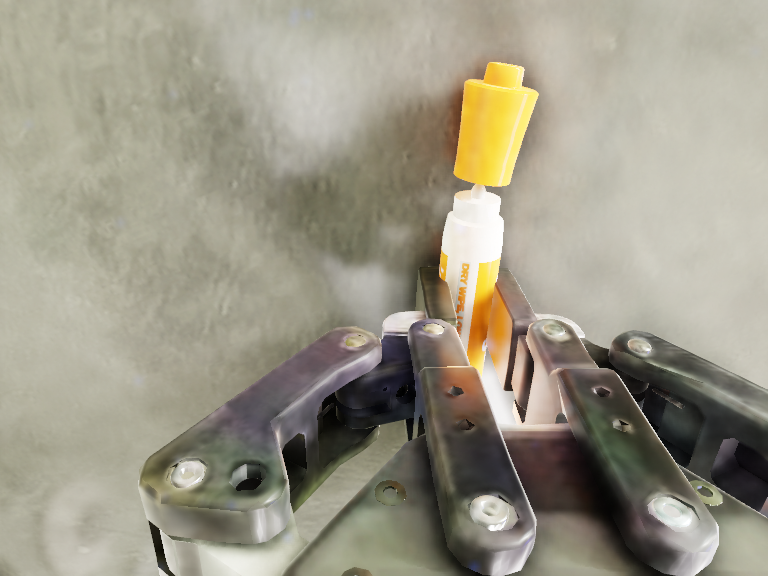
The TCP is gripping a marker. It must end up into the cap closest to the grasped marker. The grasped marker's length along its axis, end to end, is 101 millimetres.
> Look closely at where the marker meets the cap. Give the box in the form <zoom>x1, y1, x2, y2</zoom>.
<zoom>390, 150, 570, 330</zoom>
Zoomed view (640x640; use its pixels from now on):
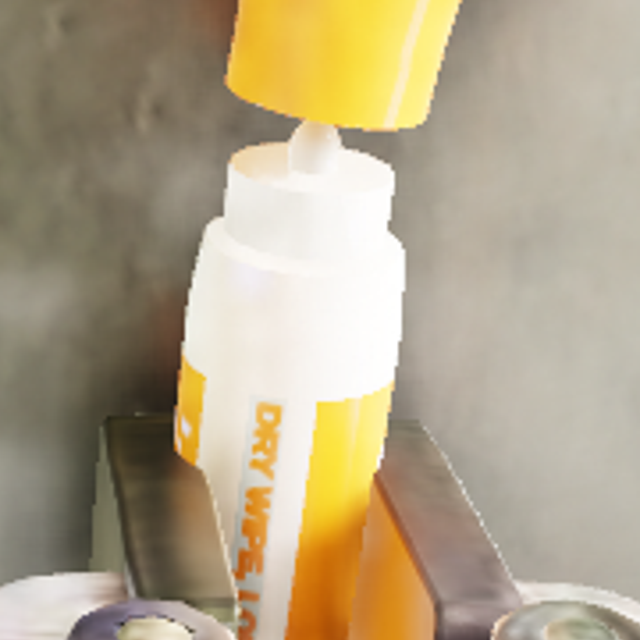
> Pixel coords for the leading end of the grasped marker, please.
x=318, y=118
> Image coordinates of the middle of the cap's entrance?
x=325, y=98
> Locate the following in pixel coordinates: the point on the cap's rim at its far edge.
x=329, y=77
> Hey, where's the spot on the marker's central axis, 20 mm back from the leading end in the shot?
x=287, y=357
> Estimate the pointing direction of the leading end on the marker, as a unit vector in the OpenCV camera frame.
[0.04, -0.88, -0.47]
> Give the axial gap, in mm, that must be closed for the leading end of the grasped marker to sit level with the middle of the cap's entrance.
1.6 mm
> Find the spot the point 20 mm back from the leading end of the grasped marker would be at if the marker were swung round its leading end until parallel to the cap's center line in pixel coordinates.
x=265, y=356
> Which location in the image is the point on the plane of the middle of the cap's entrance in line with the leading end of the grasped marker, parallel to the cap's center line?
x=322, y=98
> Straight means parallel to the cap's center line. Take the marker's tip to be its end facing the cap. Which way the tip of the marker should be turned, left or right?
It should be turned to the right.
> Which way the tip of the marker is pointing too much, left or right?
It points too much to the left.
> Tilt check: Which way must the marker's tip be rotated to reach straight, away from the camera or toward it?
The tip must be rotated 2° away from the camera.
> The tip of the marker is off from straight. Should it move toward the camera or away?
away
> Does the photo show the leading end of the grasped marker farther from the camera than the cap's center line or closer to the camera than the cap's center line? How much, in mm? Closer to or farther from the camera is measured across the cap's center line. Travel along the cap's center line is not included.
0.4 mm closer
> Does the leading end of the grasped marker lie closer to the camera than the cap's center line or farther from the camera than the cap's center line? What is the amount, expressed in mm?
0.4 mm closer
